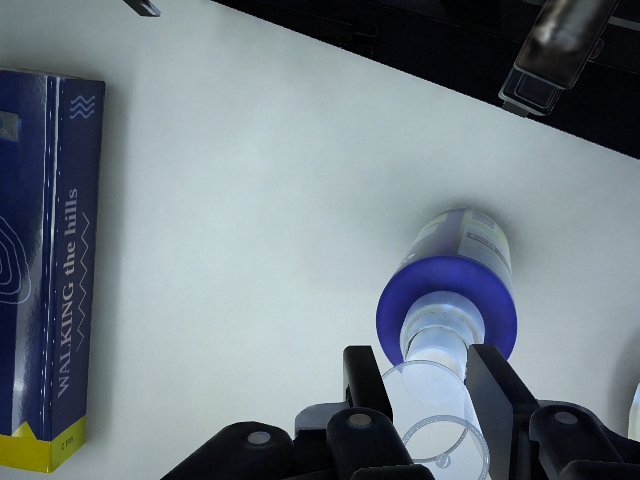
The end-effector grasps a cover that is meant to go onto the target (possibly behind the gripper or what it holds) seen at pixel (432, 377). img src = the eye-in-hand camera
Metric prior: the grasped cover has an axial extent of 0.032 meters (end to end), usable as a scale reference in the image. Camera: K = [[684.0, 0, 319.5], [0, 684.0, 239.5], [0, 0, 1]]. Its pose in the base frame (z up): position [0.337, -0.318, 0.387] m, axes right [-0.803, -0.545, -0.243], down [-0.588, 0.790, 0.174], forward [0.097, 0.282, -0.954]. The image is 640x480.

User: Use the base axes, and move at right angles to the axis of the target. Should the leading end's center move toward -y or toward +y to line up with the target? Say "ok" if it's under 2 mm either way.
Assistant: ok

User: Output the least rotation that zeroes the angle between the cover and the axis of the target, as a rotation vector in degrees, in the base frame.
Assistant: [-13, 8, 0]

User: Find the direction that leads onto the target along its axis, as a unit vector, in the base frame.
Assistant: [0.00, 0.00, -1.00]

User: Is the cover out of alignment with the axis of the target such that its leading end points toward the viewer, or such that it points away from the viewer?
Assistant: away

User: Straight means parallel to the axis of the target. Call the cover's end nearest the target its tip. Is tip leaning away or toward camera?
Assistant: away

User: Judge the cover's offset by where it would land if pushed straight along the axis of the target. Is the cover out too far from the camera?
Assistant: No

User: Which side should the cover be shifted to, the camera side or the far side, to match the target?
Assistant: The far side, 2 mm.
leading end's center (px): x=419, y=411
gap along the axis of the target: 0.028 m
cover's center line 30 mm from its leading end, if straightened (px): x=403, y=471
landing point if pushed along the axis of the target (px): x=429, y=370
